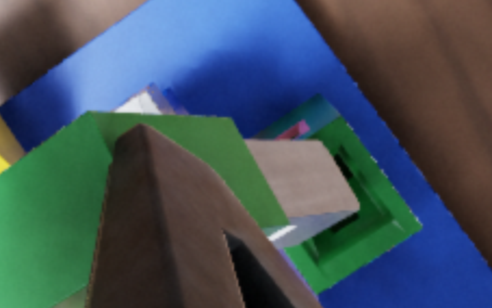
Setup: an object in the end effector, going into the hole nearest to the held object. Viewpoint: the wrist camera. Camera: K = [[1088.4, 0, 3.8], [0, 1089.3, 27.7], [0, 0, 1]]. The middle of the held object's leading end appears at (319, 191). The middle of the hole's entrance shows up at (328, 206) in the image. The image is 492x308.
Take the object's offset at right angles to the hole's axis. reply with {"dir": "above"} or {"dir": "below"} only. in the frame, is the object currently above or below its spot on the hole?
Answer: {"dir": "above"}

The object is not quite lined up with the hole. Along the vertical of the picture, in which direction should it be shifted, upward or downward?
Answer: Downward

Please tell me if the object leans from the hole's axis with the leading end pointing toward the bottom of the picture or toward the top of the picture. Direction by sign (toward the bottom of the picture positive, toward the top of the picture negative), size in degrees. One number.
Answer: 6.4

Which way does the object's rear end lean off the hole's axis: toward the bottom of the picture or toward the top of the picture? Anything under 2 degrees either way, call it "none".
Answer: Up
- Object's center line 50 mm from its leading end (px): (195, 202)
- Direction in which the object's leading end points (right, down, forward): [0.60, 0.09, 0.80]
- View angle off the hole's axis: 11.8 degrees

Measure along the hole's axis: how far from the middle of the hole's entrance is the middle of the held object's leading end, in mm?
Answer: Can't tell exactly when looking along the axis: roughly 1 to 24 mm. A look from the side would settle it.
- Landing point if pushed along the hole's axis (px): (316, 184)
